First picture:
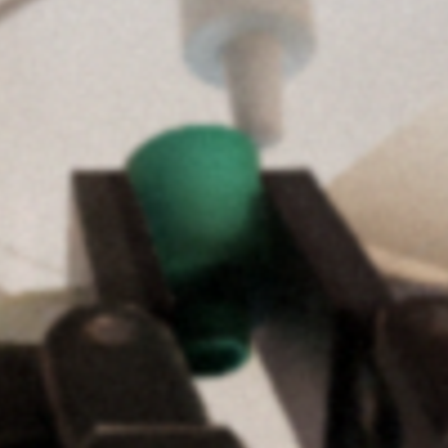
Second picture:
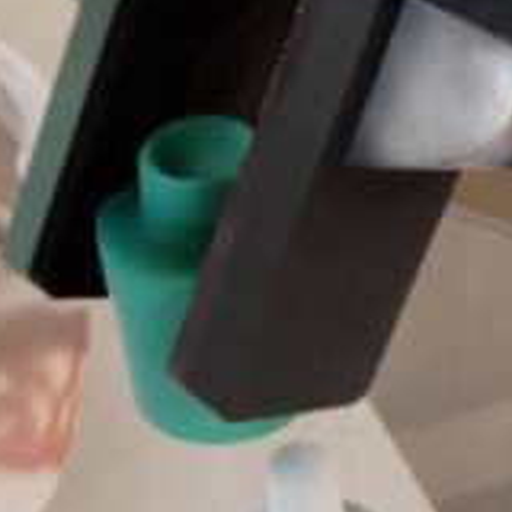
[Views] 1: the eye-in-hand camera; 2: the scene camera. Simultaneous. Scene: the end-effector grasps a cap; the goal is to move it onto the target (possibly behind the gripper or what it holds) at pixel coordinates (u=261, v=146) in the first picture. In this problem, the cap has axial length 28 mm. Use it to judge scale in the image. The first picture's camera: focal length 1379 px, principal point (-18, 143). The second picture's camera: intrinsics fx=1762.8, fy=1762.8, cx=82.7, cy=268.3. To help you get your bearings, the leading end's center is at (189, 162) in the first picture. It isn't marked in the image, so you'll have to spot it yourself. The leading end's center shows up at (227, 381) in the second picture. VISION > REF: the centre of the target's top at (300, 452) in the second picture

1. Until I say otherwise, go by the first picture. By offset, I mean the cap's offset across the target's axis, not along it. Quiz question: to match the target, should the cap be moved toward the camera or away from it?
Away from it
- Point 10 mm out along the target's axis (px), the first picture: (270, 212)
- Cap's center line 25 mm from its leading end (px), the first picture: (205, 340)
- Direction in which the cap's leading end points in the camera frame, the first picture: [0.01, -0.81, 0.59]
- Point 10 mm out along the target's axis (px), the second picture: (294, 374)
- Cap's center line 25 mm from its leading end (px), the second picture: (202, 172)
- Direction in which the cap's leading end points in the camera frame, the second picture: [0.14, 0.76, 0.64]
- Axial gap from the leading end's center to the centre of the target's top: 2.9 mm
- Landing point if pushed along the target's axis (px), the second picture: (229, 403)
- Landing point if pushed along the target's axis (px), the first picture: (187, 144)
